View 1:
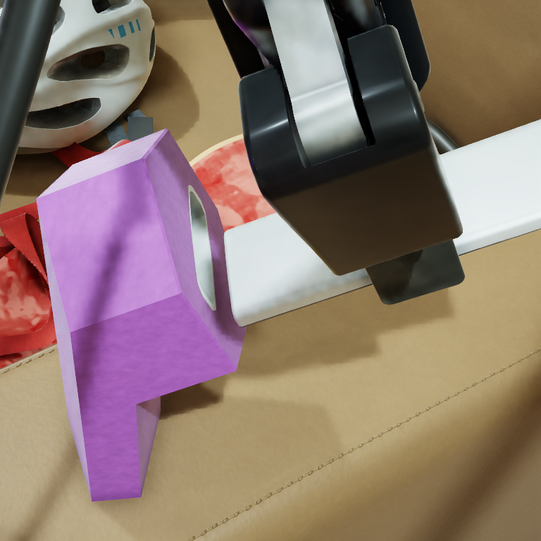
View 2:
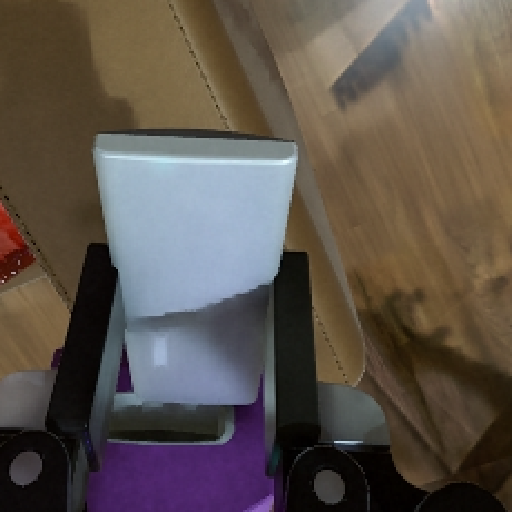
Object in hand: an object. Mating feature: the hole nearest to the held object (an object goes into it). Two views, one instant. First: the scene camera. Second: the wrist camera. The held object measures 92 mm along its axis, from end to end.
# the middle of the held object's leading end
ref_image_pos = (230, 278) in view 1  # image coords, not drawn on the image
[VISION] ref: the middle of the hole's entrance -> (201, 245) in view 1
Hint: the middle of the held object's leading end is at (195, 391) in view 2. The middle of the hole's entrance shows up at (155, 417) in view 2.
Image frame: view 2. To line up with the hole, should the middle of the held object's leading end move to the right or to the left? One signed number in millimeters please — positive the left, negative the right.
11.2
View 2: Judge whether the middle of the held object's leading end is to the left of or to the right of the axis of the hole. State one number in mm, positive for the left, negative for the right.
-11.2
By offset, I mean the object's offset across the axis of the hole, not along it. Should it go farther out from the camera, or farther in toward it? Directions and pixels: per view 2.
Farther in toward the camera, 3.2 mm.
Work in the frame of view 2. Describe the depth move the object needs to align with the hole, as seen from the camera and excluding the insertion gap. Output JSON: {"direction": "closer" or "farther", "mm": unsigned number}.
{"direction": "closer", "mm": 3.2}
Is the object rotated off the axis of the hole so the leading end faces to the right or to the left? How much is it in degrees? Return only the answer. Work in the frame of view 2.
Left, 0.6°
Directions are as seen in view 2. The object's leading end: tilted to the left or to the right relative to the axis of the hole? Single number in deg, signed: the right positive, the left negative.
-0.6
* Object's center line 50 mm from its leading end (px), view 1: (408, 217)
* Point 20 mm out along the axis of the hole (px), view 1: (269, 221)
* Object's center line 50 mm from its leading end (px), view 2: (195, 287)
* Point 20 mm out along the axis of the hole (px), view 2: (150, 384)
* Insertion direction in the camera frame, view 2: [-0.02, 0.70, 0.71]
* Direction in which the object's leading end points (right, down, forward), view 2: [-0.03, 0.70, 0.71]
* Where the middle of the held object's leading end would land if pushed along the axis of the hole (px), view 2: (196, 400)
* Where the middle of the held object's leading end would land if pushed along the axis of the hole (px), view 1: (212, 285)
